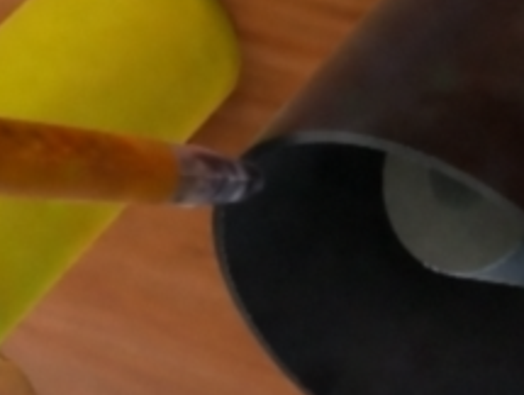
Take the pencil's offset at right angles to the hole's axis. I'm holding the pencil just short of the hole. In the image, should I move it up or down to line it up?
up

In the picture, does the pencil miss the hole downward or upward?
It misses downward in the picture.

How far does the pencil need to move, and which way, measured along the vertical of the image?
4.2 mm toward the top

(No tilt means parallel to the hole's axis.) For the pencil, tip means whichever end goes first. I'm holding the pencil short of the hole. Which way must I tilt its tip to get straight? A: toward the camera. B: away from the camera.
A

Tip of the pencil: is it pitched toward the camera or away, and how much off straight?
Away, 5.8°

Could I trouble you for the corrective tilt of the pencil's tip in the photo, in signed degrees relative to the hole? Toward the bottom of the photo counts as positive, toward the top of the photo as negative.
+3.0°

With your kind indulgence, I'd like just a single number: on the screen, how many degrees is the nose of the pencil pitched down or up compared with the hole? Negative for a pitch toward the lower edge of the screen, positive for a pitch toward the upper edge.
+3.0°

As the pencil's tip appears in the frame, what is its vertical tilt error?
Tip tilted up

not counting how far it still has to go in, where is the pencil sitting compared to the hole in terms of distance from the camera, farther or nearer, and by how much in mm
farther, 4.8 mm

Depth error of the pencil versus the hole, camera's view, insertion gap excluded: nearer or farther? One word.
farther

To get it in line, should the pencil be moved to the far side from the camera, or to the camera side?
To the camera side, 4.8 mm.
